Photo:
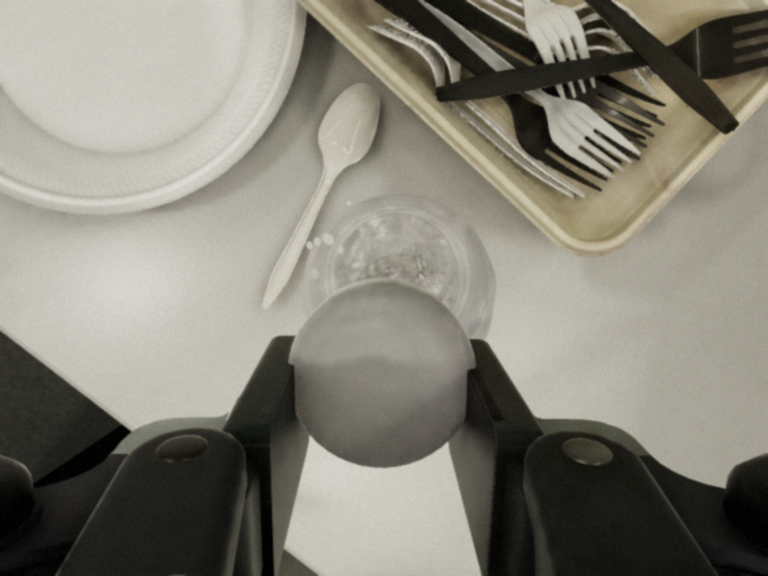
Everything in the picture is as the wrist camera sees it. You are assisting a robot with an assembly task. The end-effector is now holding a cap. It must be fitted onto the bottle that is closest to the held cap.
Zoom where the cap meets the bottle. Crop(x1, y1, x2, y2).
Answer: crop(180, 200, 500, 520)
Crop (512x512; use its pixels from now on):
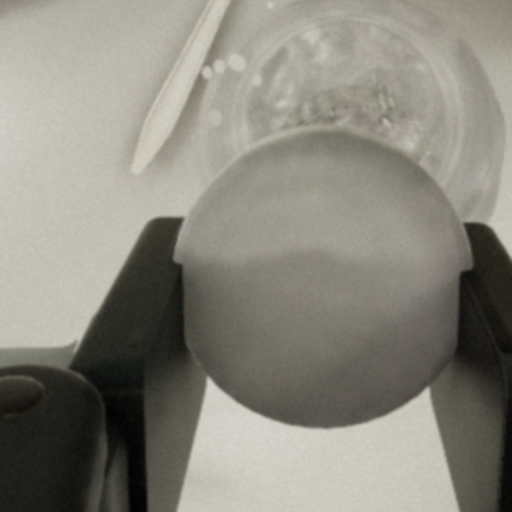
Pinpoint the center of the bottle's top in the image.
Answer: (354, 178)
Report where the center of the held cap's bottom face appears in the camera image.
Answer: (323, 257)
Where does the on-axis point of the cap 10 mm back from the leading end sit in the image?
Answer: (322, 280)
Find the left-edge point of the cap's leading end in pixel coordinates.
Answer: (189, 257)
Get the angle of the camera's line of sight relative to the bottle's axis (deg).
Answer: 8°
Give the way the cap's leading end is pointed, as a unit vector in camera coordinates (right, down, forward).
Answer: [0.00, -0.09, 1.00]
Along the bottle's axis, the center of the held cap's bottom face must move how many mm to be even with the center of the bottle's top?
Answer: Can't tell exactly from nearly end-on: probably 20 to 33 mm. A look from the side would help.
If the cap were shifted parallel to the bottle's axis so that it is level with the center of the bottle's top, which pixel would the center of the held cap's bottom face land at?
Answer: (326, 218)
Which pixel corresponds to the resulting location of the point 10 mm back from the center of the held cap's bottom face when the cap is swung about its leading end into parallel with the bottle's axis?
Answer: (321, 279)
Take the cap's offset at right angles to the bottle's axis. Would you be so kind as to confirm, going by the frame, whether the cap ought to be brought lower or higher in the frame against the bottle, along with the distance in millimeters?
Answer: Higher, 5.6 mm
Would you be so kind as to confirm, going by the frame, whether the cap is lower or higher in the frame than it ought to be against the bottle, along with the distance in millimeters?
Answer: Lower, 5.6 mm
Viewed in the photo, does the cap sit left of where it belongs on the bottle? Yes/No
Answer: Yes
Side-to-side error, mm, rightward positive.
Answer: -3.8 mm
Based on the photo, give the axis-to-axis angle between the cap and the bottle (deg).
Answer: 1°
